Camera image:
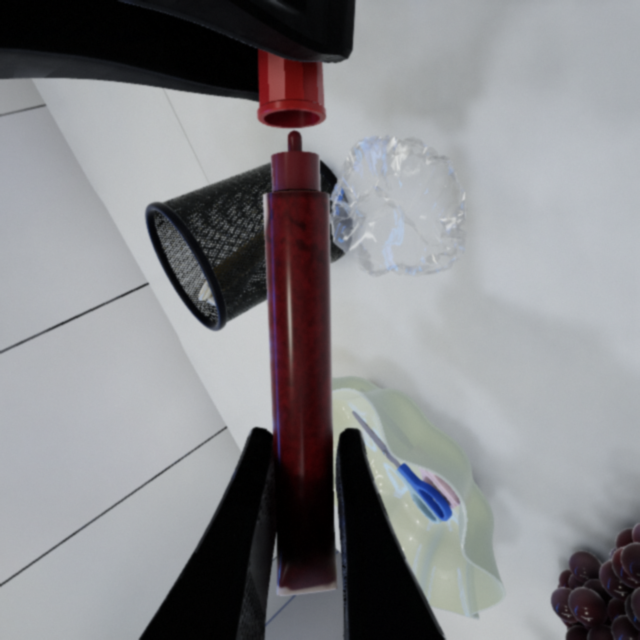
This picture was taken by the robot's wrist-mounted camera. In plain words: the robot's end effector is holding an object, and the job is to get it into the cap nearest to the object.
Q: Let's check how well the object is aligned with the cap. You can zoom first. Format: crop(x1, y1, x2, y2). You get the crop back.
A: crop(130, 80, 360, 310)
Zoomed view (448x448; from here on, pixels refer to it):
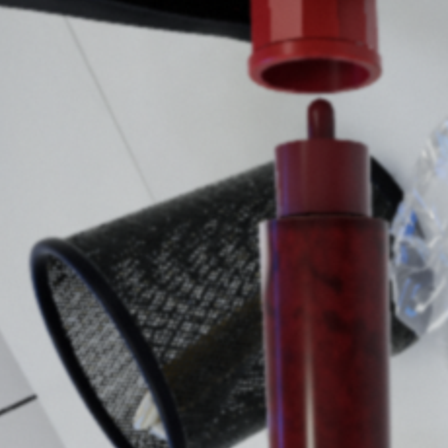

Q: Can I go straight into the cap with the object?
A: Yes. It's lined up and straight, so push it straight in.

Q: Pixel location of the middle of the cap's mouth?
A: [315, 76]

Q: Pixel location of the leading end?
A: [320, 98]

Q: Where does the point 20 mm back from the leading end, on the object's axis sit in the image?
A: [325, 286]

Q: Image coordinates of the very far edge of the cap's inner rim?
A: [316, 91]

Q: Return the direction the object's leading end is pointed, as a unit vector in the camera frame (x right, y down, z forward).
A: [-0.02, -0.99, -0.17]

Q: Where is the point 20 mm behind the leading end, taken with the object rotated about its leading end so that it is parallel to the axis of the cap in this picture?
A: [327, 286]

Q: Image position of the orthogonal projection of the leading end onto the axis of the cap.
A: [316, 98]

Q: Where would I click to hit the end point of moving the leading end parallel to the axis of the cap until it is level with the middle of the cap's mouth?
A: [319, 76]
